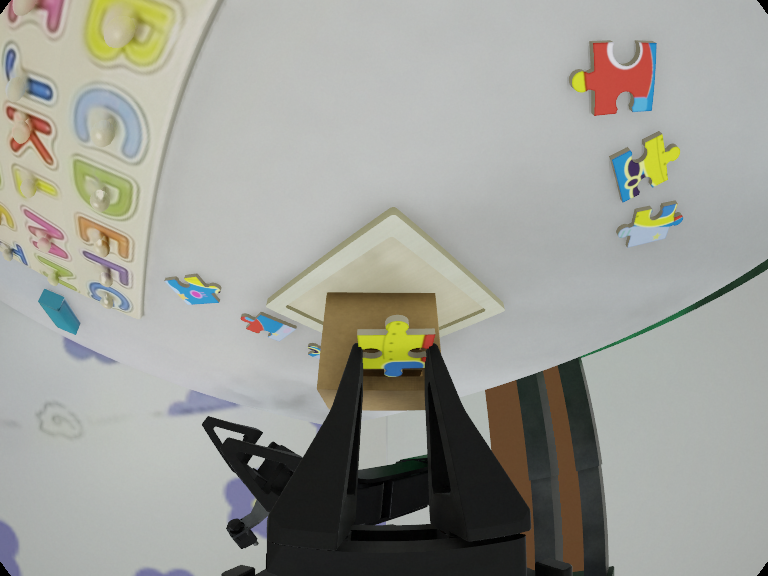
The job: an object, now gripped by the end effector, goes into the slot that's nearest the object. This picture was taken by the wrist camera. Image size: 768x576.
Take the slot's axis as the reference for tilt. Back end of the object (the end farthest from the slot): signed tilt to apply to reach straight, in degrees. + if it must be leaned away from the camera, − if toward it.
-4°

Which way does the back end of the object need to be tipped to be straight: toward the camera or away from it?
The back end needs to be tipped toward the camera.

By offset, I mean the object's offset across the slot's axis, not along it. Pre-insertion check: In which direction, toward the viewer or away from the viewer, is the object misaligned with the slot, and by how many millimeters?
Toward the viewer, 2.7 mm

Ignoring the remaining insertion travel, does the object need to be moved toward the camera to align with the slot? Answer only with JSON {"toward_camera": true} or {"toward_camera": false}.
{"toward_camera": false}

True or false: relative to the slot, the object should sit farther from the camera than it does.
True
